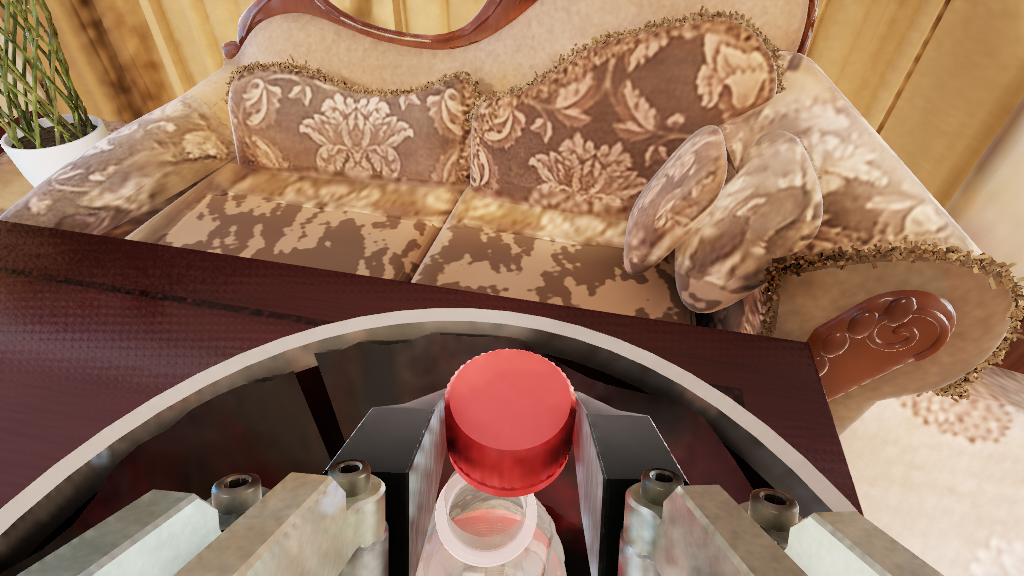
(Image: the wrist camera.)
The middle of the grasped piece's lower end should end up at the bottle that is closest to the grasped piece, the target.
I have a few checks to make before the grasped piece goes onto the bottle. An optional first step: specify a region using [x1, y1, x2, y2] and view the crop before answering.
[410, 266, 720, 576]
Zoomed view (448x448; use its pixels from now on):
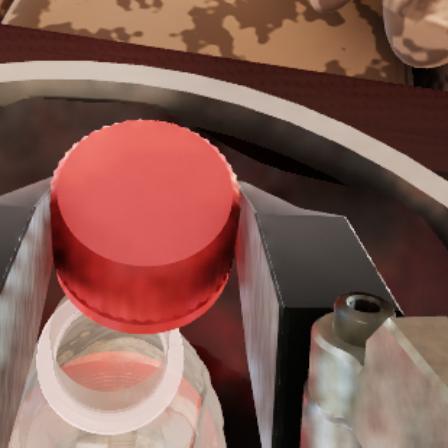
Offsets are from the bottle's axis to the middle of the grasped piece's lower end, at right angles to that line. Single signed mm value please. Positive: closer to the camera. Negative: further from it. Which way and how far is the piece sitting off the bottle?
4.3
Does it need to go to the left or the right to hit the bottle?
left
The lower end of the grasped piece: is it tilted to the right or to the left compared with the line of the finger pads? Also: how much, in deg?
Left, 1°
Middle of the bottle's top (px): (110, 353)
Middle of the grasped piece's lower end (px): (142, 247)
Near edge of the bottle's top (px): (108, 432)
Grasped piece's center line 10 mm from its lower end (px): (144, 214)
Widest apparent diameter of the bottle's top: 150 px
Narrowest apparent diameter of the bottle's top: 145 px
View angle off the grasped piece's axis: 31°
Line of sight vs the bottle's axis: 24°
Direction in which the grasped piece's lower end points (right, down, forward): [-0.03, 0.74, 0.67]
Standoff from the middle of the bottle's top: 49.2 mm
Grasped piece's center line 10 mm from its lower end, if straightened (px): (143, 214)
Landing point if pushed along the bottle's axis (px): (138, 372)
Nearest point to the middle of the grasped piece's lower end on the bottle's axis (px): (107, 226)
